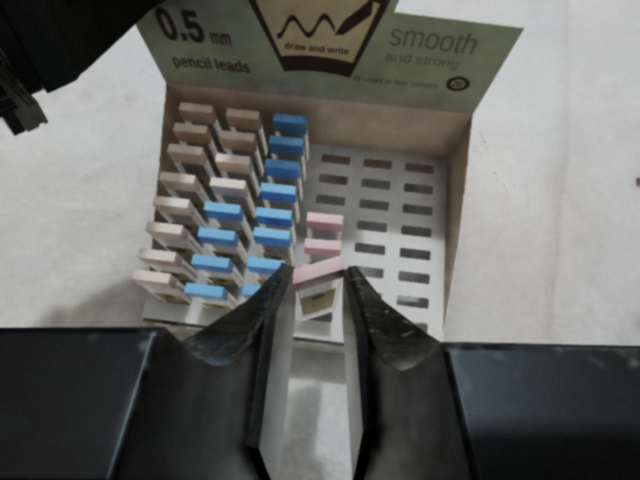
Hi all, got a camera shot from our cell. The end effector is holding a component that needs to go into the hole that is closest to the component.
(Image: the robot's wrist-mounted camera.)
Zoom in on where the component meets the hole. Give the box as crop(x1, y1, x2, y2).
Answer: crop(290, 250, 390, 350)
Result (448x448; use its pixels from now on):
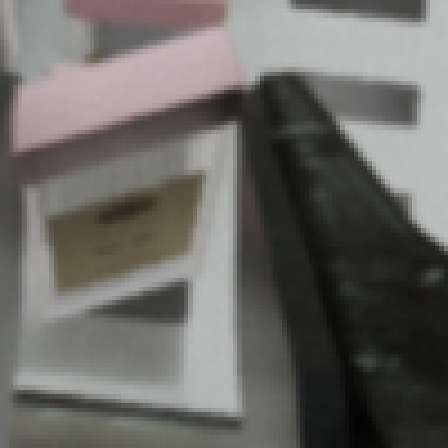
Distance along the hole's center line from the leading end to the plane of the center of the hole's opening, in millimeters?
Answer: Unclear when looking along the axis: roughly 23 to 48 mm. A side view would settle it.
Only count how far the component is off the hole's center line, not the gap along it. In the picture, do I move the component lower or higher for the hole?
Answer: Move it higher in the picture.
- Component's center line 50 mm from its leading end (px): [117, 166]
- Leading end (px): [115, 277]
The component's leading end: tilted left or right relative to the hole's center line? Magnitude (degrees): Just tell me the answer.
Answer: Left, 1 degree
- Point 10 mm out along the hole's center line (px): [116, 278]
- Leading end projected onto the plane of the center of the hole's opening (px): [118, 319]
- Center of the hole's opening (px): [117, 293]
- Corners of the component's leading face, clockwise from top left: [29, 278], [187, 229], [202, 275], [43, 325]
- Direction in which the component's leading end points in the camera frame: [-0.01, 0.34, 0.94]
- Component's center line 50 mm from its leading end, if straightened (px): [110, 166]
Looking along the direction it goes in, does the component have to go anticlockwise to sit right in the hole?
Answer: No
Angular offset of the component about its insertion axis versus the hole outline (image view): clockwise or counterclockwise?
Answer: counterclockwise
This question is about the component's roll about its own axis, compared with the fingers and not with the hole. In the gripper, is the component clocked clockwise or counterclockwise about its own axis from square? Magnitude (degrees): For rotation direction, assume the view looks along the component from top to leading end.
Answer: Counterclockwise, 19 degrees
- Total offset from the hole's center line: 3.2 mm
